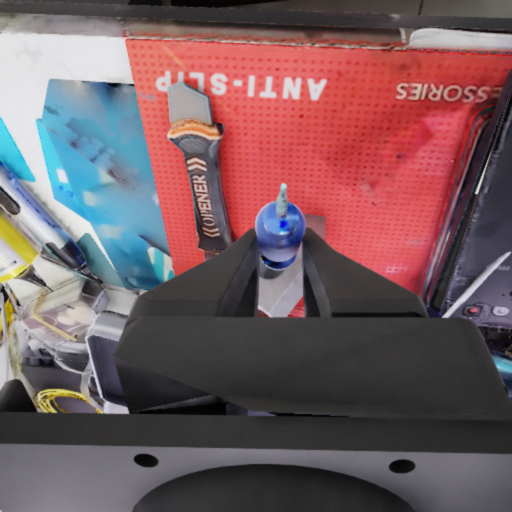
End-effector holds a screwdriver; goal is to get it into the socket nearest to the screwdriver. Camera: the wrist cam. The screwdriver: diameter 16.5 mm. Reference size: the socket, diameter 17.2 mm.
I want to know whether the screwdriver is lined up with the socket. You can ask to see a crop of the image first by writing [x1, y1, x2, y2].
[180, 170, 350, 340]
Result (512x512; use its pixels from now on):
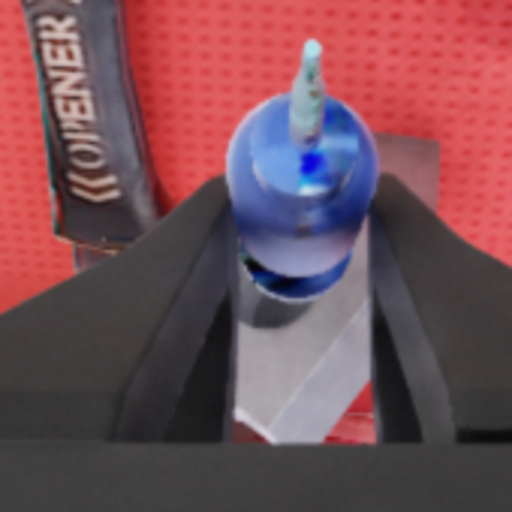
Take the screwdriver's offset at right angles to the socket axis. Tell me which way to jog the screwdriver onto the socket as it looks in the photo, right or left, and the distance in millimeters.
Left, 8.3 millimeters
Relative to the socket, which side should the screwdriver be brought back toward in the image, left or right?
Left
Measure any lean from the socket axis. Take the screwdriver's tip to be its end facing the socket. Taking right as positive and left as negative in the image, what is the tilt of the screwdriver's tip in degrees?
-12°
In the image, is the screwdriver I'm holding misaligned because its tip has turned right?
No
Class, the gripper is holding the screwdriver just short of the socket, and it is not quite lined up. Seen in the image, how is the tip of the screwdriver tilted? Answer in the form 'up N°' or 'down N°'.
up 14°
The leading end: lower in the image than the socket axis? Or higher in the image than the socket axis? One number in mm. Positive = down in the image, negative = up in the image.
+2.3
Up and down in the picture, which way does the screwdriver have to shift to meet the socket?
Up
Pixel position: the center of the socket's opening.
[269, 279]
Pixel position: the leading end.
[295, 248]
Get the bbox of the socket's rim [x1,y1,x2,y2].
[219, 230, 321, 329]
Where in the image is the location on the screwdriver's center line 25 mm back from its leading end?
[297, 225]
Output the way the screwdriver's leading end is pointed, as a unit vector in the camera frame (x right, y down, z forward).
[0.04, 0.11, 0.99]
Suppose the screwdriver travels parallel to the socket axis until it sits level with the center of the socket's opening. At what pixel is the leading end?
[319, 287]
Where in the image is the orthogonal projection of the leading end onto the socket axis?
[242, 239]
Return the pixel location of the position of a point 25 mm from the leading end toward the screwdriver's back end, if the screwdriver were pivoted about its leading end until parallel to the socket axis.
[256, 184]
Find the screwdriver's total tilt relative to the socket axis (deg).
19
